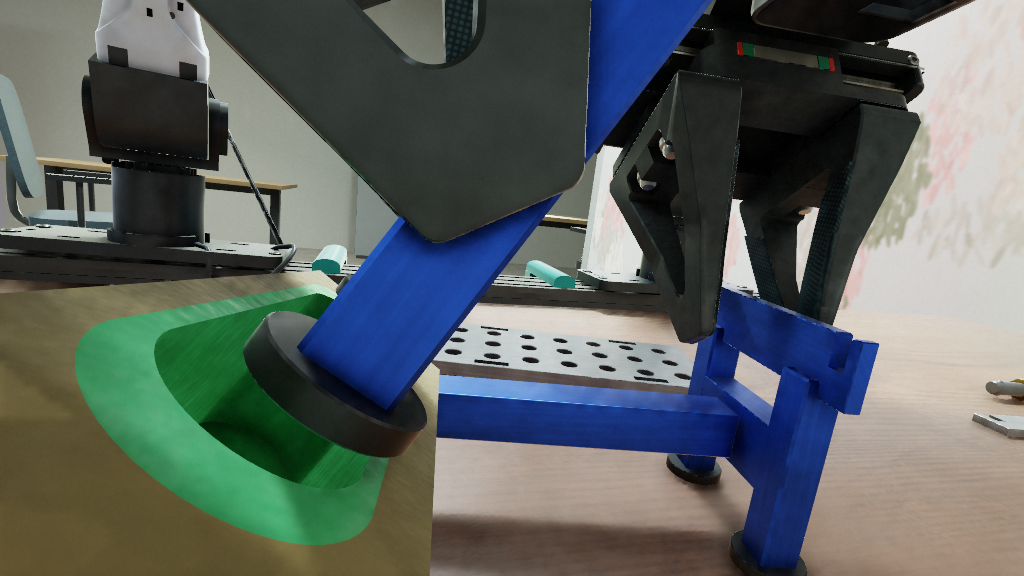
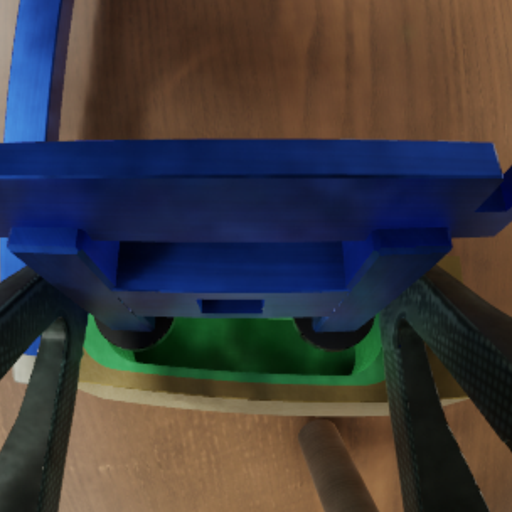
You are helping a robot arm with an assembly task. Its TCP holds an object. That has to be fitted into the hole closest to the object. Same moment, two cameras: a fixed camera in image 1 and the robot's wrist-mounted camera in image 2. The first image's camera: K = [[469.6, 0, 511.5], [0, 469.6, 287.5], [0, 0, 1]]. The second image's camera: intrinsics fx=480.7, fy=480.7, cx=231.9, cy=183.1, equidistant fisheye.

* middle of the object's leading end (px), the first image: [361, 344]
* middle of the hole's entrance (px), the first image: [331, 354]
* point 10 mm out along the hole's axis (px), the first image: [372, 308]
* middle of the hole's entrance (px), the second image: [242, 326]
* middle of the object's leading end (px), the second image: [233, 313]
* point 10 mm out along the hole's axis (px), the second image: [242, 316]
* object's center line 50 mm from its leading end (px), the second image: [229, 249]
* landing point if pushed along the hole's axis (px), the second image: [234, 316]
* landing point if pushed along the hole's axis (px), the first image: [346, 360]
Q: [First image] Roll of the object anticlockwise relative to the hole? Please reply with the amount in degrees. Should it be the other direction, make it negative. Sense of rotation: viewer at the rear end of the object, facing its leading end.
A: 4
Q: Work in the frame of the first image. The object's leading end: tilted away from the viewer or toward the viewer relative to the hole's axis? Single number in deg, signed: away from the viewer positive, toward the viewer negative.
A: 1
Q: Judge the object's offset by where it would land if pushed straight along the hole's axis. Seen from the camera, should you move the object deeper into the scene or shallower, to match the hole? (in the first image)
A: Shallower
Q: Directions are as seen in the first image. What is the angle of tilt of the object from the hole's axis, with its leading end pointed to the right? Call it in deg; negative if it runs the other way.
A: 4
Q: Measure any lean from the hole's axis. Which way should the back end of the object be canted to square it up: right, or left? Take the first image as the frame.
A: It should be canted right.
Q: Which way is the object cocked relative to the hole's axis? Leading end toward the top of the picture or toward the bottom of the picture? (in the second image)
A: up
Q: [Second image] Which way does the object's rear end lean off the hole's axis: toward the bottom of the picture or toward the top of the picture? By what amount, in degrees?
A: down, 4 degrees
